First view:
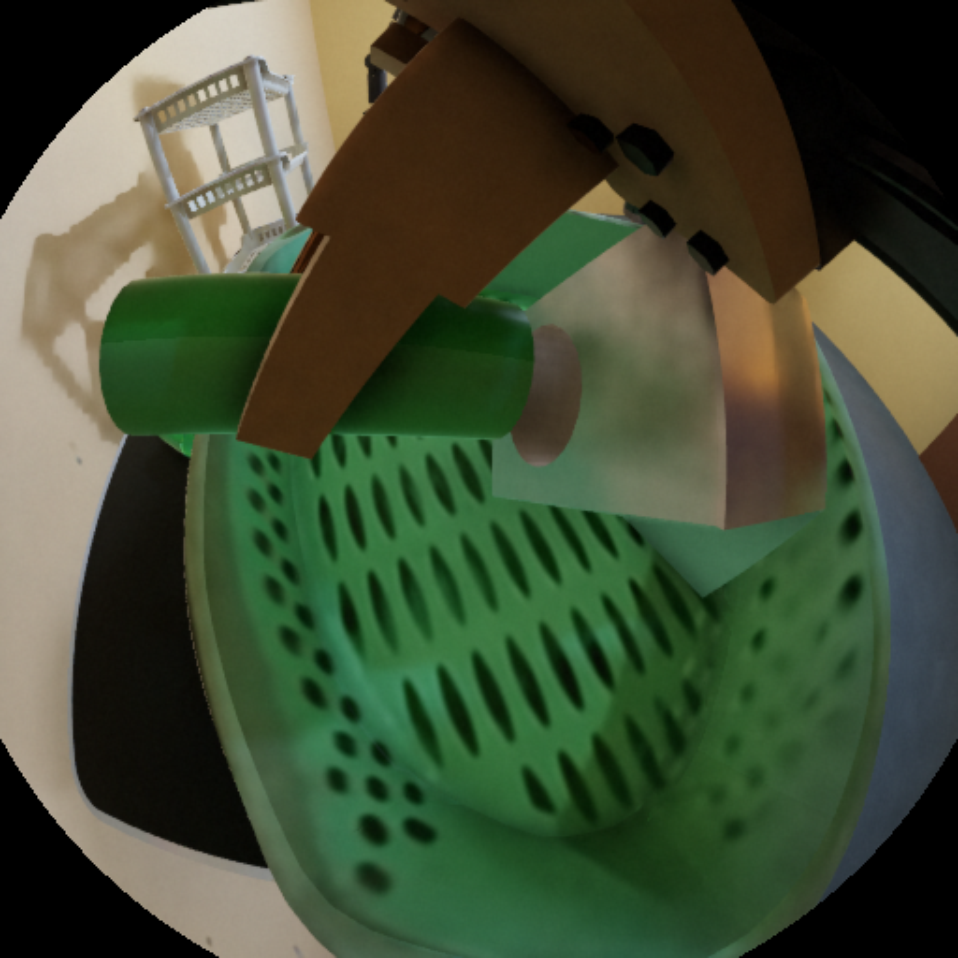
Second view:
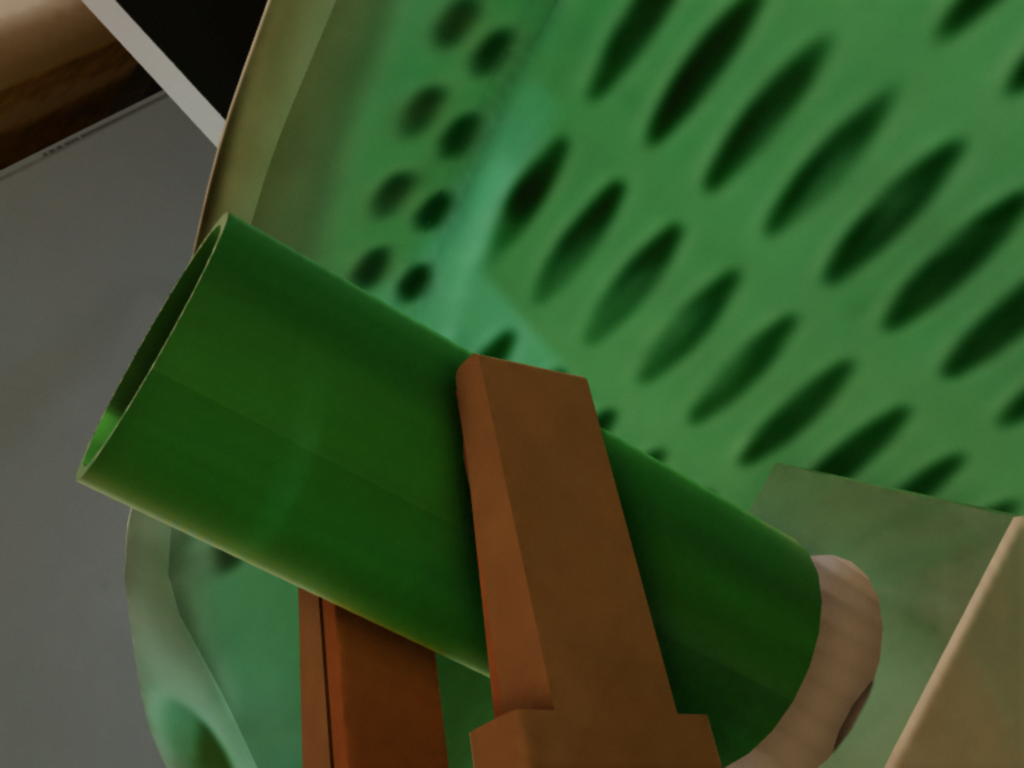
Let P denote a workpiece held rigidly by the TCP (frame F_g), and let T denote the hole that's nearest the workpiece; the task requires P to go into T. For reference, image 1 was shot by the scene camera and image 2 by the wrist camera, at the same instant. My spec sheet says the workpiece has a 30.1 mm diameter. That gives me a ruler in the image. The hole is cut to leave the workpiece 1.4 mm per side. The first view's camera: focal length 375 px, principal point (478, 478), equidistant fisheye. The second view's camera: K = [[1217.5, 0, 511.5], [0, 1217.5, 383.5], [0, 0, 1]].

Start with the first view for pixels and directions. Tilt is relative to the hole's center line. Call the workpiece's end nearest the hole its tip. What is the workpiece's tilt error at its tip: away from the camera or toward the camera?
The tip is off by 3° away from the camera.
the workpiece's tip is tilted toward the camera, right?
no
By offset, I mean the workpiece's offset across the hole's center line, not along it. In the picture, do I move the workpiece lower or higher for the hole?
Move it lower in the picture.
